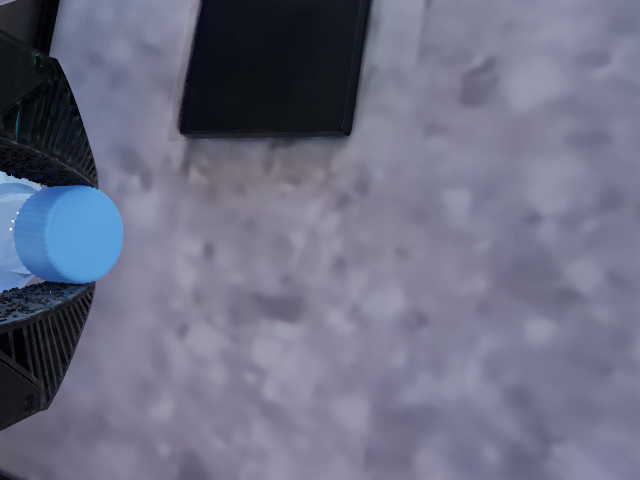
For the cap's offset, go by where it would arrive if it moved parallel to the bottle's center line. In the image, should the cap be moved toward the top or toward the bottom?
Bottom
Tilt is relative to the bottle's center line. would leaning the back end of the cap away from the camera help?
no
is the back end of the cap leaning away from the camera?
yes
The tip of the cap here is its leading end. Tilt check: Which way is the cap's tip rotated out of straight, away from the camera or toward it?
The tip is rotated 3° toward the camera.
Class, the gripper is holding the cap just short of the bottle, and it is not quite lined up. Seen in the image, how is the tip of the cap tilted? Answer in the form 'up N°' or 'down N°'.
down 4°
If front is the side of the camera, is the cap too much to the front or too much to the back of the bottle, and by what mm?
Too much to the back, 5.1 mm.
